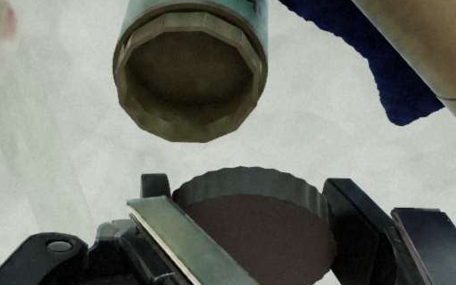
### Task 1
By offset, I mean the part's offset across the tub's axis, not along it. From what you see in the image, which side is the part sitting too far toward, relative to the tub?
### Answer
The right
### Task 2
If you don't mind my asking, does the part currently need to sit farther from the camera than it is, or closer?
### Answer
closer
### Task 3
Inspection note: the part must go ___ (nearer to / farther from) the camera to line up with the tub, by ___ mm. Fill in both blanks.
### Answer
Nearer to, 23.8 mm
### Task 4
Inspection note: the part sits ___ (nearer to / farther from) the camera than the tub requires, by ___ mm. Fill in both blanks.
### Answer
Farther from, 23.8 mm
